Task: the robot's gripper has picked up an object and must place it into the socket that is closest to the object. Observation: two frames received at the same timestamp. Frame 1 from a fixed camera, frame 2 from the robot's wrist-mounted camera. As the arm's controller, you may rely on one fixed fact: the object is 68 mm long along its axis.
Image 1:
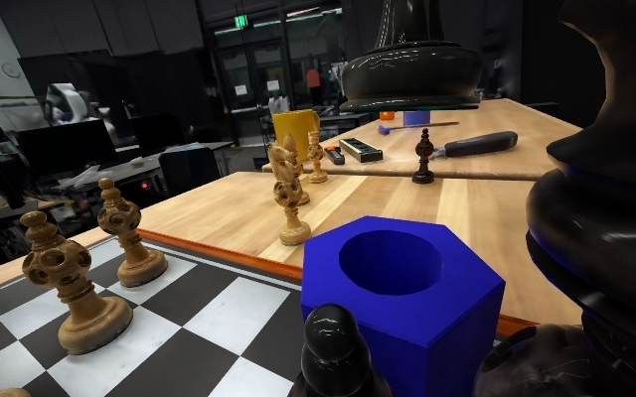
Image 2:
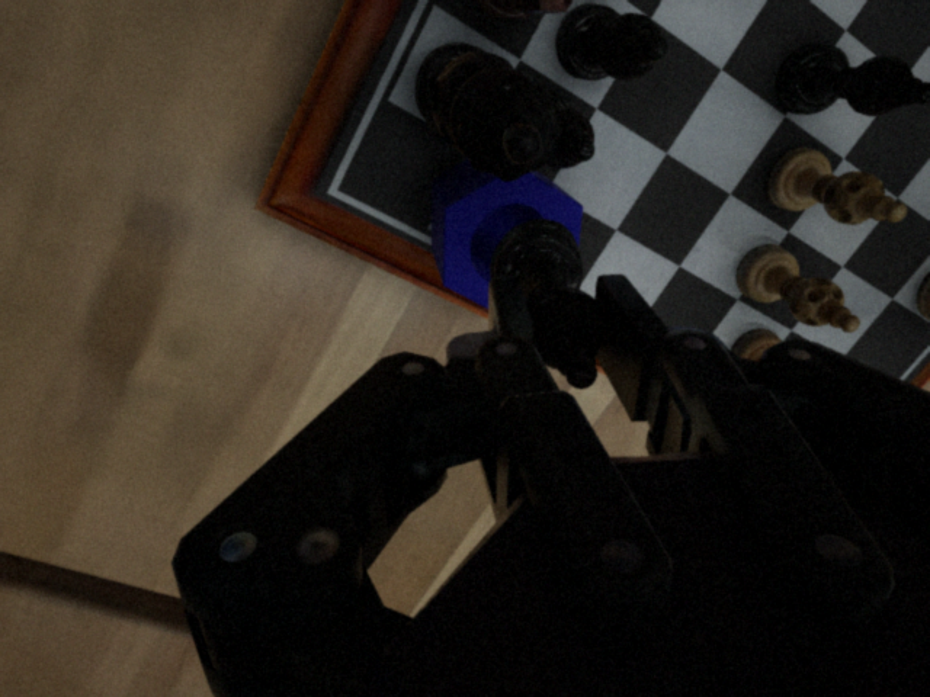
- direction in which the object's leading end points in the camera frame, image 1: [0.02, 0.94, 0.33]
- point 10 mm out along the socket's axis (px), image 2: (518, 255)
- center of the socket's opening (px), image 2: (512, 247)
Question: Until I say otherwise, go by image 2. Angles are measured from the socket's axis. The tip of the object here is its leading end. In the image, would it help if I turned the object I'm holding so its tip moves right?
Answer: No
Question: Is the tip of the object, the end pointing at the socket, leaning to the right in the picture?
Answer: Yes
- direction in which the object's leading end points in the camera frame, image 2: [-0.05, -0.48, 0.88]
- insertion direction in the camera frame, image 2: [-0.14, -0.44, 0.88]
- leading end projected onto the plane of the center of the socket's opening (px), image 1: (399, 271)
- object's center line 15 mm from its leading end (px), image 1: (407, 31)
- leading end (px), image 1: (400, 111)
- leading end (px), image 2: (537, 265)
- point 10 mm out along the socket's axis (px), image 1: (385, 228)
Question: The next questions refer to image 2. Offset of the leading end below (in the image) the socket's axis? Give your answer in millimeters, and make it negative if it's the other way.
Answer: -7.7
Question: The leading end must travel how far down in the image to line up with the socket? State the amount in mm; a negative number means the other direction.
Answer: +7.7
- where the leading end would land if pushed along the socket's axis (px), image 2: (508, 227)
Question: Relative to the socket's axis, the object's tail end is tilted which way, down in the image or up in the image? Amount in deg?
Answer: down, 2.0°
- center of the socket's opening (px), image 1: (385, 256)
